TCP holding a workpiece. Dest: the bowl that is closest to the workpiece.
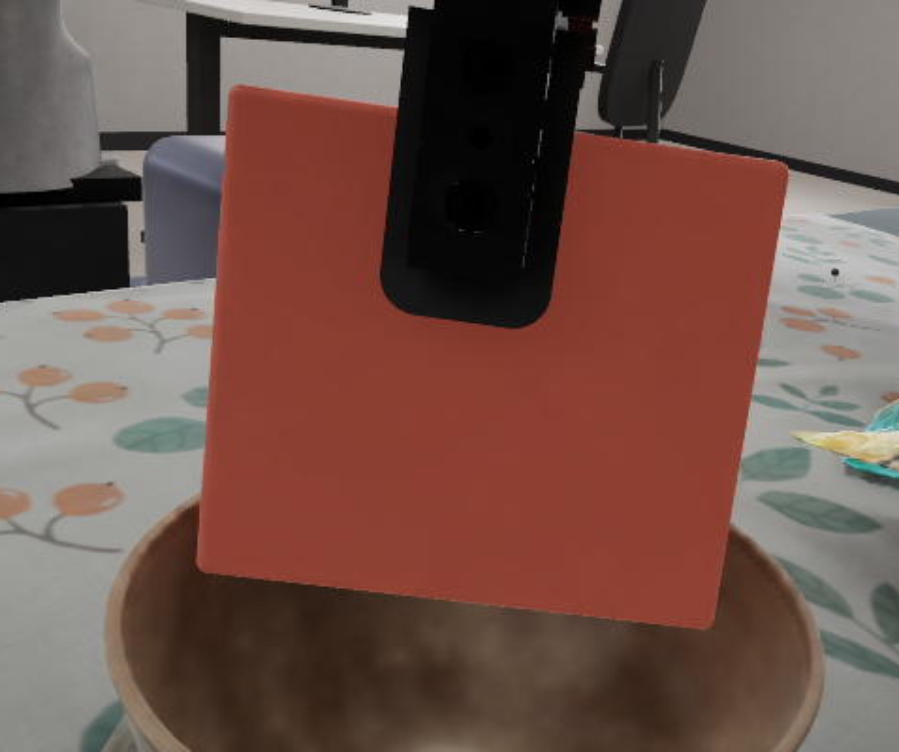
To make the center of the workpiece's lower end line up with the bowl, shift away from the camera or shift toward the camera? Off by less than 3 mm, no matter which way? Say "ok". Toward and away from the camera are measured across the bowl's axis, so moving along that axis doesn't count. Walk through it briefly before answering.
Lower end at (463, 519), bowl at (481, 584)
Gap along the axis ≈ 7.6 mm
Pushed straight in, it lands at (459, 557)
Its miss has a component of 25.7 px away from the camera
Scale that way ≈ 3.09 px/mm
Offset = 25.7 / 3.09 = 8.3 mm
Answer: Toward

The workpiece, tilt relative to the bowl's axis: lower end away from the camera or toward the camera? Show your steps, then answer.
If it were straight, the workpiece would be seen about 61° from end-on
It's seen about 70° from end-on
Its rear end leans 70 - 61 = 9° away from the camera, so its lower end points toward the camera
Answer: Toward
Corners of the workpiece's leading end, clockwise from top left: (157, 571), (293, 441), (661, 486), (710, 633)
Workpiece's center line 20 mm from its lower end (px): (475, 410)
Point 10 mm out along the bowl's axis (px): (486, 534)
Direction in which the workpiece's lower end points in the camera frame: [-0.14, 0.97, 0.18]
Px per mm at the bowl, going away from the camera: 3.2
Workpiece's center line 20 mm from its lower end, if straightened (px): (473, 416)
